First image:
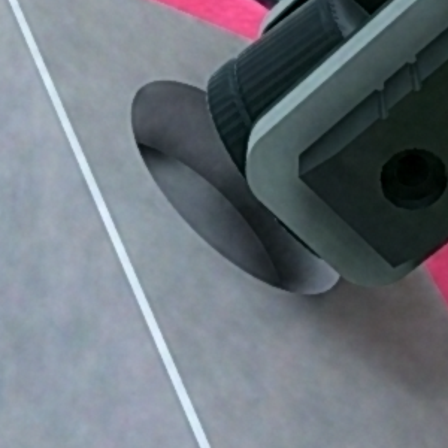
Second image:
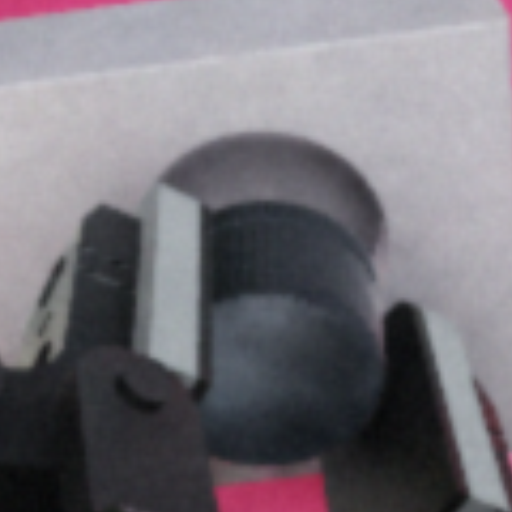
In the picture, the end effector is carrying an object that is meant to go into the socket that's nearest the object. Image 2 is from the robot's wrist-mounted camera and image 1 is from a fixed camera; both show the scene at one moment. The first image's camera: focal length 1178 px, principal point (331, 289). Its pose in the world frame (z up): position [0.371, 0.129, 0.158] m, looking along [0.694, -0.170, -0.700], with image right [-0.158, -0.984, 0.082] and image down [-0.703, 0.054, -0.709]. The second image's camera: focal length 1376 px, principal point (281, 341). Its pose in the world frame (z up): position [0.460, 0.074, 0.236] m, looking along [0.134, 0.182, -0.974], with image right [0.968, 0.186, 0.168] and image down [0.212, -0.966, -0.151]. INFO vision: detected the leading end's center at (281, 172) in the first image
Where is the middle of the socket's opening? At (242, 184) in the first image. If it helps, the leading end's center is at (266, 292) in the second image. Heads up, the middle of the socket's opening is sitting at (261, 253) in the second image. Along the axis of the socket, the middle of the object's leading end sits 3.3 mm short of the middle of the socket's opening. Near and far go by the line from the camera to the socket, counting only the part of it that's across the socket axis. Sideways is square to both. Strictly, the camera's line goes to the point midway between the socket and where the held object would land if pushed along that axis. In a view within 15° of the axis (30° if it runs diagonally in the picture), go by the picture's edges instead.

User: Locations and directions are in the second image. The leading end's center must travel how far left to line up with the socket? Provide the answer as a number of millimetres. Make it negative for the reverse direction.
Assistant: 0.6
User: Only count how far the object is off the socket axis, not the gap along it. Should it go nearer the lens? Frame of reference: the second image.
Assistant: Yes
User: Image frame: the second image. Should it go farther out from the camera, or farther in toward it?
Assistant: Farther in toward the camera, 3.9 mm.
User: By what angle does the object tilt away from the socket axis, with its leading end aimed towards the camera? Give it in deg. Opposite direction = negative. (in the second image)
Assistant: 10
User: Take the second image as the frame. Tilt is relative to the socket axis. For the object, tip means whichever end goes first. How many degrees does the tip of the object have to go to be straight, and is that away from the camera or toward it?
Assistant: 10°, away from the camera
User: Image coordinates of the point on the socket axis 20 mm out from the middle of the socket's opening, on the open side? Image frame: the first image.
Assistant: (357, 70)
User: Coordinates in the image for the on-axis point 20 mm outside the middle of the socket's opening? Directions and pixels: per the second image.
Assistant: (261, 328)
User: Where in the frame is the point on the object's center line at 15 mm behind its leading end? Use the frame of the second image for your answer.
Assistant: (267, 370)
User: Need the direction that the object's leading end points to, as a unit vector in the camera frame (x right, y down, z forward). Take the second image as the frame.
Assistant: [-0.01, -0.63, 0.78]
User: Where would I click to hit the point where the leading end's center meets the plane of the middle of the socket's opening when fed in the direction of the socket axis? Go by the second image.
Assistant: (266, 281)
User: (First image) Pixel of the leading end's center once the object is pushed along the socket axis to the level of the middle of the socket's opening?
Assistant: (263, 189)
